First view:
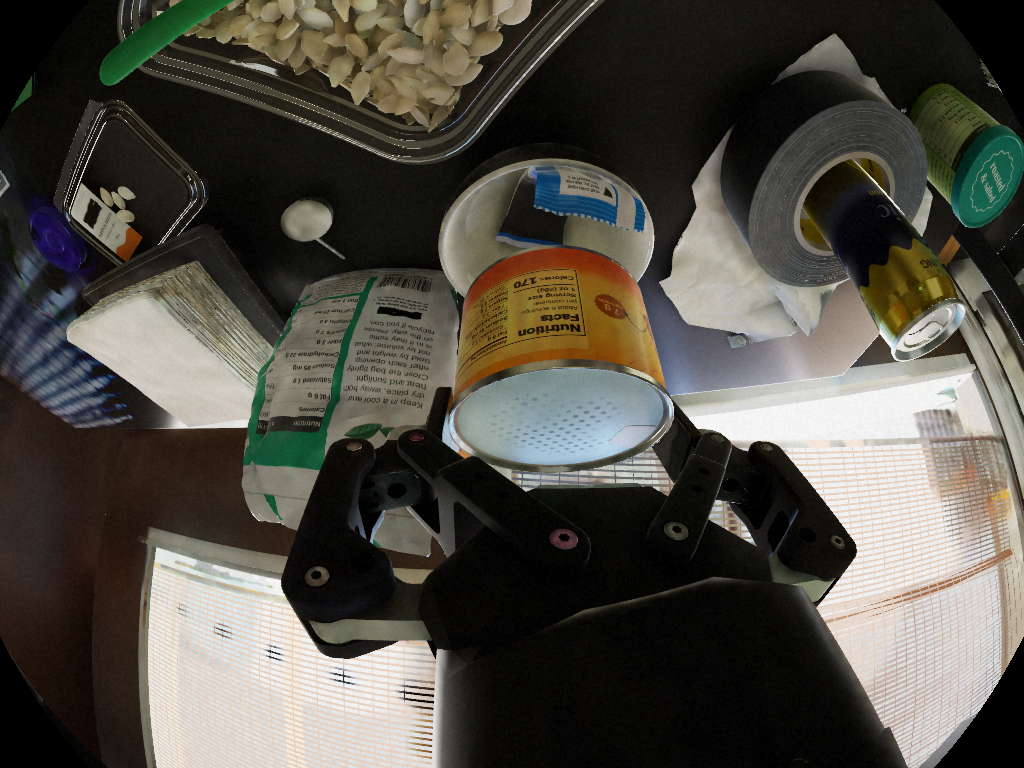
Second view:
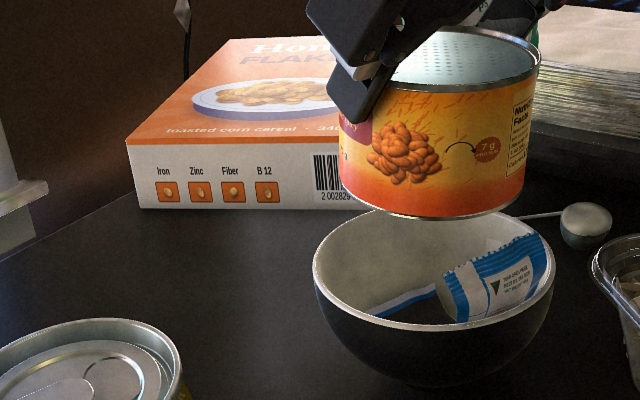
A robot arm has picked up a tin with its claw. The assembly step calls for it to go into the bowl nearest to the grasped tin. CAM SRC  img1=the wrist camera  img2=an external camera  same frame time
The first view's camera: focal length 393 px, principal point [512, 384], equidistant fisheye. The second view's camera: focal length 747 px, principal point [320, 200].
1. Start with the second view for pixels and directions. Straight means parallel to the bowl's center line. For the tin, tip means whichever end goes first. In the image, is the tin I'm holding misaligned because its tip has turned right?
No
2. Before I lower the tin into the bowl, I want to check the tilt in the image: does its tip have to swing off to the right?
Yes
